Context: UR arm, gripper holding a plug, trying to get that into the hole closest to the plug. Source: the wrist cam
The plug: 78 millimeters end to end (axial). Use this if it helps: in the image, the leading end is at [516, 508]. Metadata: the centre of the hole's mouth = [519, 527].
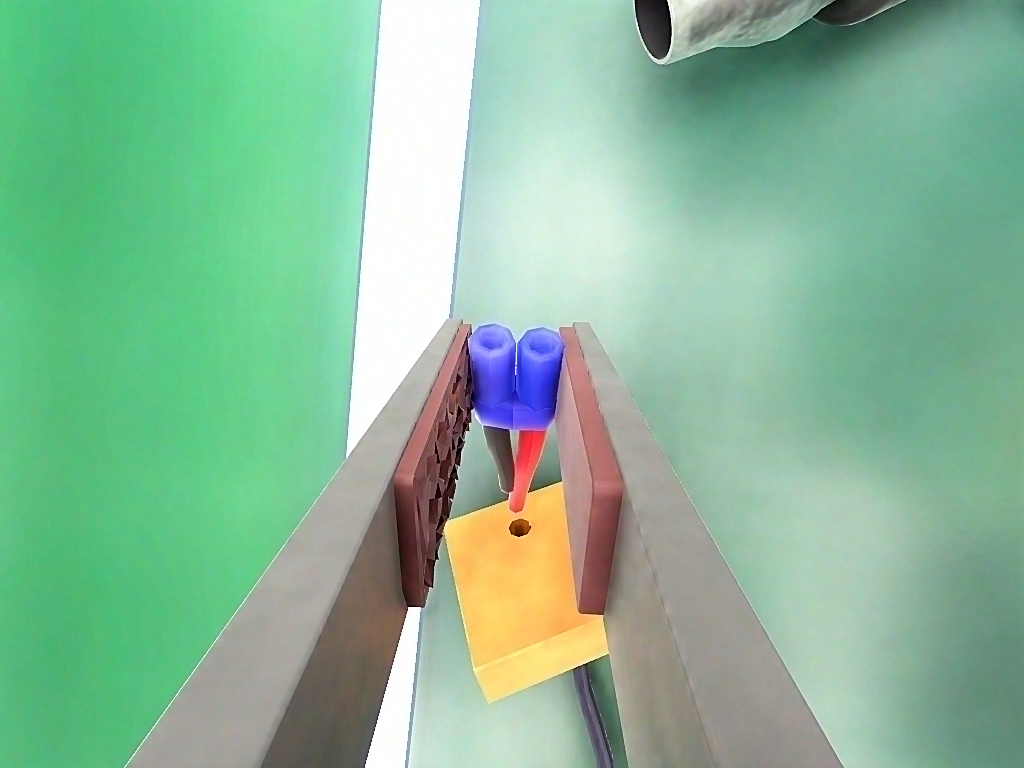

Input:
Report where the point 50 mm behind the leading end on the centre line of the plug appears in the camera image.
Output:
[519, 424]

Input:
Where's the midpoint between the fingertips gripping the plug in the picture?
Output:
[516, 366]

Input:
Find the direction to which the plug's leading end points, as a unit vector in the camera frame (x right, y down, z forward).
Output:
[-0.01, 0.61, 0.79]

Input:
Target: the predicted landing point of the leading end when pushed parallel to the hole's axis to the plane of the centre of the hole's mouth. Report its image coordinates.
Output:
[520, 528]

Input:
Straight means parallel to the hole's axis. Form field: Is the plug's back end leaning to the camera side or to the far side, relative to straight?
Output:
The back end leans 18° to the camera side.

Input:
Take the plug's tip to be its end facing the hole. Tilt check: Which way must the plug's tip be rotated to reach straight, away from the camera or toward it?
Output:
The tip must be rotated 18° toward the camera.

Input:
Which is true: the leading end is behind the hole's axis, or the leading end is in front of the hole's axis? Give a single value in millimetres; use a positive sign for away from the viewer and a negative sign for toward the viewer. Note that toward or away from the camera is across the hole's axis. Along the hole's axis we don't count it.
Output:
-0.3

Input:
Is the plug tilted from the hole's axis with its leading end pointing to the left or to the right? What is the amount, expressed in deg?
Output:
Left, 6°
